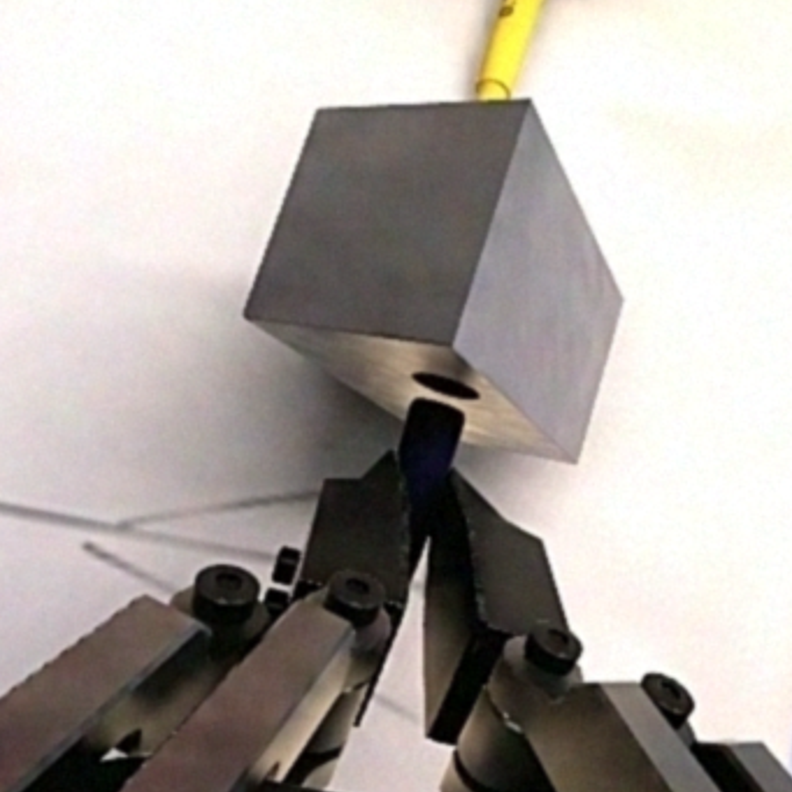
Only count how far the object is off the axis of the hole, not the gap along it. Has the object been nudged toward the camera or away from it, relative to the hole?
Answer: Away from it
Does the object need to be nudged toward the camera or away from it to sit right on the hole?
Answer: Toward it
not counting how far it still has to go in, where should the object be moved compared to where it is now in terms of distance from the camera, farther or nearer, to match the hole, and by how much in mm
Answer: nearer, 7.6 mm
